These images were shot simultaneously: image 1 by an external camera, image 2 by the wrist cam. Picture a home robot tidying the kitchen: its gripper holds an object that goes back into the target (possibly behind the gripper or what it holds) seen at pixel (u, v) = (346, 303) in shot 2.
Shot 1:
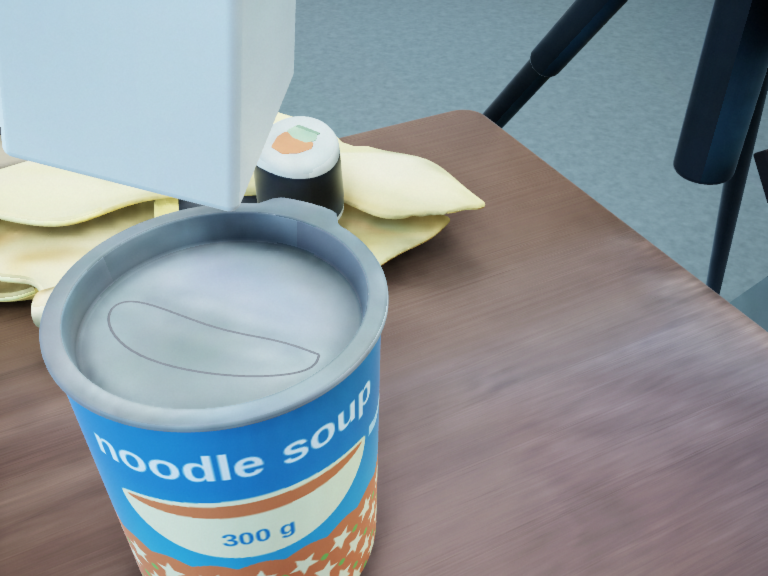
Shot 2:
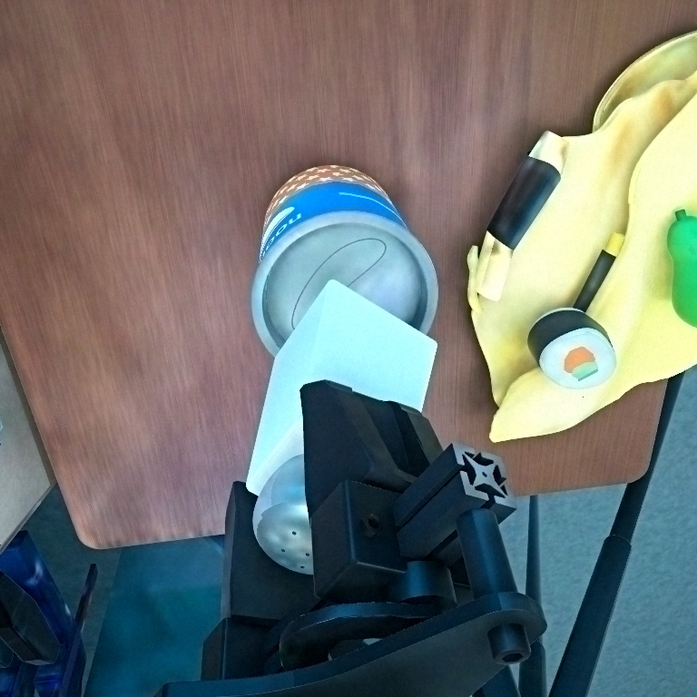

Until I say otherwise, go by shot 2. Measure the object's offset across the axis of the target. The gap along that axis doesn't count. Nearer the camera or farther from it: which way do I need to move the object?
Farther from it.
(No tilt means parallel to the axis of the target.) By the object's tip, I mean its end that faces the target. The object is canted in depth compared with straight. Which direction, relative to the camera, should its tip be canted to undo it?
Away from the camera
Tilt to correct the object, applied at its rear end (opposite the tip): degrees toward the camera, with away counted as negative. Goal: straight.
2.8°
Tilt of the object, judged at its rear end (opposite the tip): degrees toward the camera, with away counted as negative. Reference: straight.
-2.8°
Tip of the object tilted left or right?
Right
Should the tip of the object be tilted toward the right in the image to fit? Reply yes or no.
no
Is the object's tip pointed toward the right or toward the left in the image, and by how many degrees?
Toward the right, 15.5°
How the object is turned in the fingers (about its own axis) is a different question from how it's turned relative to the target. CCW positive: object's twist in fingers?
-1.8°
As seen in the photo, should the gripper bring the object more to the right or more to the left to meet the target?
It should bring it more to the right.
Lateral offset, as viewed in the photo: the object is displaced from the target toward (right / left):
Left
